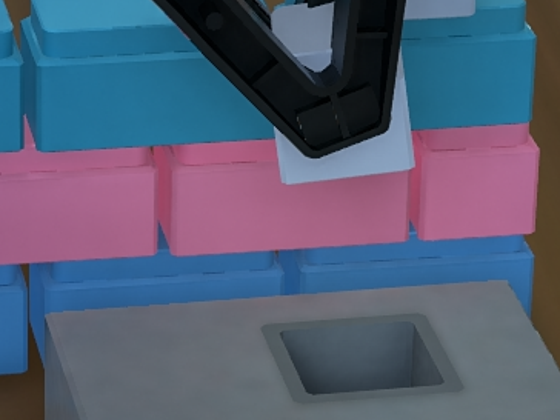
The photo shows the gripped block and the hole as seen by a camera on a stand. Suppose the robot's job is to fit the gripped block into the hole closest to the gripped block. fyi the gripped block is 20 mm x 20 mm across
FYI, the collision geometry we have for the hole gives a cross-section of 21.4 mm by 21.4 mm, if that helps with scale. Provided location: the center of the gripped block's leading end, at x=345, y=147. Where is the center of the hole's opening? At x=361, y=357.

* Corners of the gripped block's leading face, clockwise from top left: x=278, y=125, x=407, y=109, x=415, y=170, x=281, y=186
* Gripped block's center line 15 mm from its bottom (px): x=334, y=58
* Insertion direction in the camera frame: [-0.03, 0.91, 0.42]
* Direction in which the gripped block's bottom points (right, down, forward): [0.12, 0.88, 0.46]
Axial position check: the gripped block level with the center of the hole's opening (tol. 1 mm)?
No
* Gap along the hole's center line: 32.2 mm
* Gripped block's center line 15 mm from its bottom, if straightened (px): x=349, y=56
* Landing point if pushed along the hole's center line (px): x=338, y=337
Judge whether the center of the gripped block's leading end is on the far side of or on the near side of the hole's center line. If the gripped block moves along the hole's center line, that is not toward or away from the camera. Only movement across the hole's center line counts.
Far side
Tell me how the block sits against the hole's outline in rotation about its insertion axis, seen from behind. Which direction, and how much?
Clockwise, 10.4 degrees
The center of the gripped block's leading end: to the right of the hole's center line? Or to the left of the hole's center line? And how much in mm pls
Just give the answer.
3.5 mm left
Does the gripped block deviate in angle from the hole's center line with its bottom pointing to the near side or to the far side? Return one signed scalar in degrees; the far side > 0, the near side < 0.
3.4
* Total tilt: 8.9°
